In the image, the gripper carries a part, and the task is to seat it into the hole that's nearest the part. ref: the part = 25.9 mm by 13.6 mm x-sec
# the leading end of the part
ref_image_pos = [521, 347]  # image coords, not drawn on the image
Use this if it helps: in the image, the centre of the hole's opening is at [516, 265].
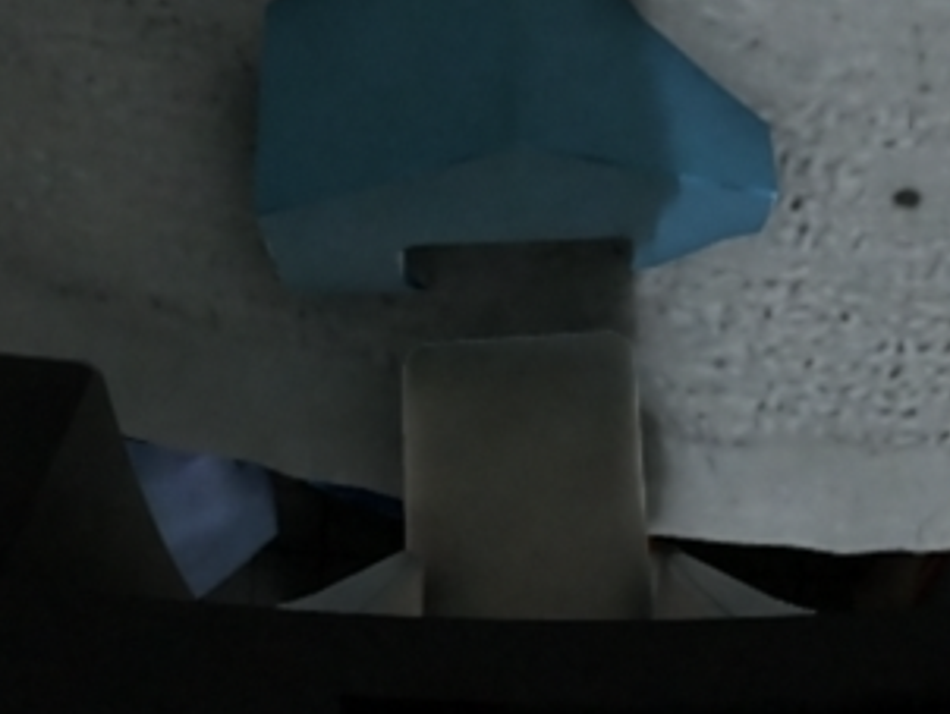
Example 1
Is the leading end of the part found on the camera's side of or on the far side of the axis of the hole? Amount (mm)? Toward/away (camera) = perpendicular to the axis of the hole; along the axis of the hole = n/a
3.3 mm to the camera's side

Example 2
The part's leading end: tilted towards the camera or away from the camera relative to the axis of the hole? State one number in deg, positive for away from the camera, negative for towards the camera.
0

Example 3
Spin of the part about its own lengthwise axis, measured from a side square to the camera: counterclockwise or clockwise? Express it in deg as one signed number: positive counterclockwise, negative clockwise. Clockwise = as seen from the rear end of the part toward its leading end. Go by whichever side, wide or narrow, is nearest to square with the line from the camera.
6

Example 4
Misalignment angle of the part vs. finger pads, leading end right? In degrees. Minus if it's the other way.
-3

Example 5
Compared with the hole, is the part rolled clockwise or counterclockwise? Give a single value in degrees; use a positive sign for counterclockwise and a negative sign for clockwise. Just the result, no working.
7

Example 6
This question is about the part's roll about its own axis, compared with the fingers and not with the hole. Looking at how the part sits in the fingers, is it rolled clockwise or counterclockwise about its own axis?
counterclockwise

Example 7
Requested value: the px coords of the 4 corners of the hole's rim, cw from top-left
[394, 244], [638, 235], [629, 282], [403, 290]

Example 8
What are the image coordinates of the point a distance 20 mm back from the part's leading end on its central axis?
[528, 517]

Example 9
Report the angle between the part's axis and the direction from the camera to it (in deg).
72

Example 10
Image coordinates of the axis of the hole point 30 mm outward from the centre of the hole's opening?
[527, 509]

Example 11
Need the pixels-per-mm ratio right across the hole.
8.4

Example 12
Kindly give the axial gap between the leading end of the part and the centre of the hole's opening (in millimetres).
11.6

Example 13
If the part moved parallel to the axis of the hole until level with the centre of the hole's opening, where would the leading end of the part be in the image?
[517, 255]

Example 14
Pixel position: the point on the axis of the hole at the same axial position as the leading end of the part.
[520, 356]
